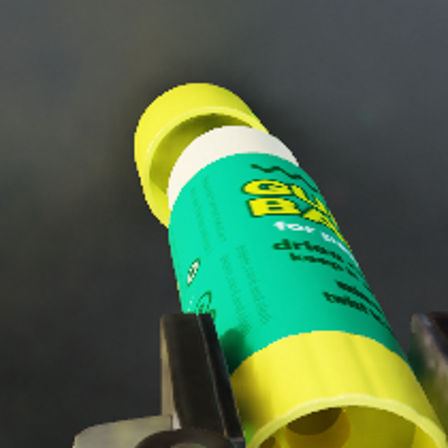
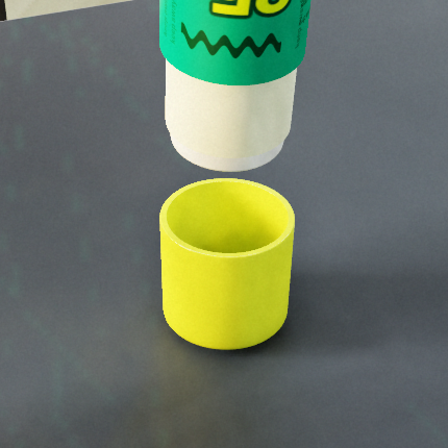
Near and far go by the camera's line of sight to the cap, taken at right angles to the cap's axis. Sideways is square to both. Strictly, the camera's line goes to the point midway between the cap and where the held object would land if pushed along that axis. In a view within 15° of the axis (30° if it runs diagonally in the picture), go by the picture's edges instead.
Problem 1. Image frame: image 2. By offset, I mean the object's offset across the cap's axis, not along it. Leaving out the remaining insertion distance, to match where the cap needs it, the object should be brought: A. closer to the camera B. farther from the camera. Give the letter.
A

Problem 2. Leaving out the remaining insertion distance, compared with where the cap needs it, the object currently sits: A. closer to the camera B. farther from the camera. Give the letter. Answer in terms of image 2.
B

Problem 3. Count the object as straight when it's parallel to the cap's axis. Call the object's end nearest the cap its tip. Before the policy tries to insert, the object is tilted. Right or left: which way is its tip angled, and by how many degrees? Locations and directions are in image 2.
Left, 2 degrees

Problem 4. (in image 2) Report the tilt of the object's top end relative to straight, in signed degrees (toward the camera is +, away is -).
+5°

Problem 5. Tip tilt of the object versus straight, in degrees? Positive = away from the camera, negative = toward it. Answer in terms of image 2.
+5°
